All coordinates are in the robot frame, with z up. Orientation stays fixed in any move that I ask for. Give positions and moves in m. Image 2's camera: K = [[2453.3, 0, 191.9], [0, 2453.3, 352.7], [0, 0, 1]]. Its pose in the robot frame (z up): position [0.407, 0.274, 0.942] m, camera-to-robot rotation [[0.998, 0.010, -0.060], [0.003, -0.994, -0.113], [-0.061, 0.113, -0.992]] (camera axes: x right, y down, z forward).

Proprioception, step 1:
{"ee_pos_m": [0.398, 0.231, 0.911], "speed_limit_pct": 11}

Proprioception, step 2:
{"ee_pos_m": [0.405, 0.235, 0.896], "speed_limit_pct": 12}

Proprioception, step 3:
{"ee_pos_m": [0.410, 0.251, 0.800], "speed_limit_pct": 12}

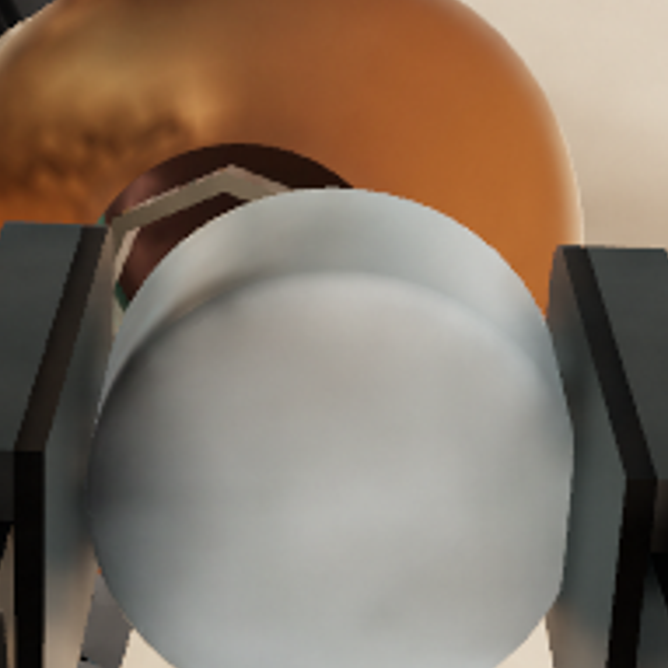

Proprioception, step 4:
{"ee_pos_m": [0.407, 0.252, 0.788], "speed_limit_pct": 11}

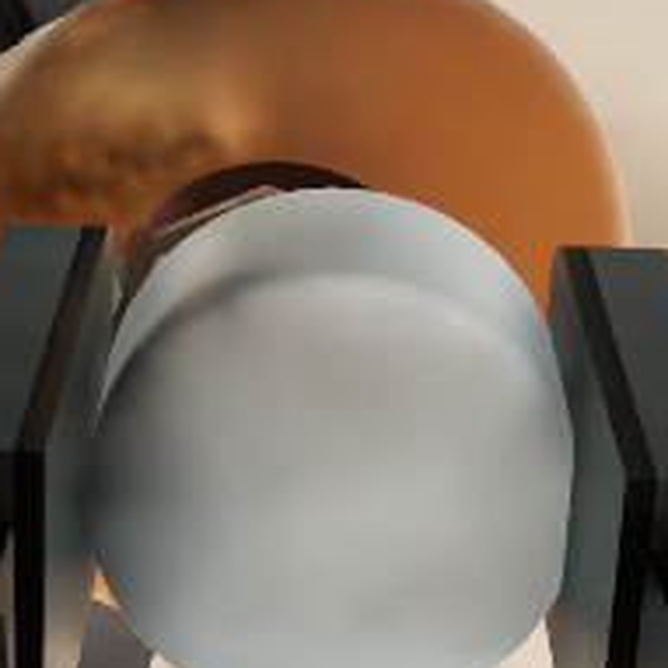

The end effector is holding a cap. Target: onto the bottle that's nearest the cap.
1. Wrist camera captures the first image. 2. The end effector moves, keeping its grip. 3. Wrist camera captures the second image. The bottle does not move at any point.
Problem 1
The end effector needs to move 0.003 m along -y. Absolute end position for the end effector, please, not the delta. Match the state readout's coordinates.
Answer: [0.407, 0.249, 0.788]

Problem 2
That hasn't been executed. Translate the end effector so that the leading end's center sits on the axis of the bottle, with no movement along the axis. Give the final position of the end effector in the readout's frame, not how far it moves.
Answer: [0.402, 0.252, 0.788]

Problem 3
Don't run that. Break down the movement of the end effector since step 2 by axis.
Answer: [0.002, 0.017, -0.108]
